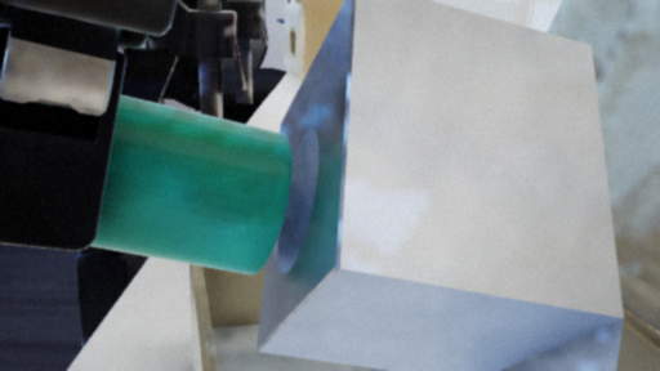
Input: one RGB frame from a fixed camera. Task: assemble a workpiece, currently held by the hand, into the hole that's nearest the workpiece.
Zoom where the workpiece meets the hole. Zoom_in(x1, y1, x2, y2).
zoom_in(70, 61, 380, 371)
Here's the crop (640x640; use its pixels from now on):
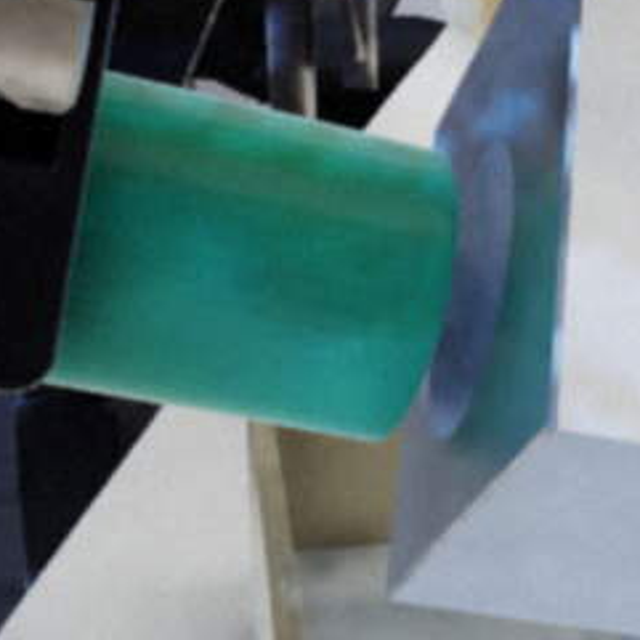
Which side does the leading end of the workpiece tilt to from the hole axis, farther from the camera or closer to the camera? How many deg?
Farther, 5 deg
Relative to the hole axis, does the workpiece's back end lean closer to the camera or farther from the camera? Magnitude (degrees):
Closer, 5 deg
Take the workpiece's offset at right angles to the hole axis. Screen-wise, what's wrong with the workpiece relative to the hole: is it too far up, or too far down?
It's too far down on the screen.
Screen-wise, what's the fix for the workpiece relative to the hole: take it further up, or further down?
Take it further up on the screen.
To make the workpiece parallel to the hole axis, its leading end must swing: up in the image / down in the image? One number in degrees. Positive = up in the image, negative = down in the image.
1
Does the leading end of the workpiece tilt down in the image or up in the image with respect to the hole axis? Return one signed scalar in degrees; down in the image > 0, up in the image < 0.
1
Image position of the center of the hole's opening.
(468, 288)
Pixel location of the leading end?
(408, 296)
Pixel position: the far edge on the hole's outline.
(439, 284)
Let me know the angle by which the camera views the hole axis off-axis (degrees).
78 deg
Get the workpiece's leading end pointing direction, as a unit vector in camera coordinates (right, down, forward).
[0.92, 0.21, 0.33]
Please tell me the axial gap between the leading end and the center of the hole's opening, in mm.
6.5 mm
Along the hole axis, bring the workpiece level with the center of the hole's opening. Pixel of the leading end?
(466, 307)
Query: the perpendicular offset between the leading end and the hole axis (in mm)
2.3 mm
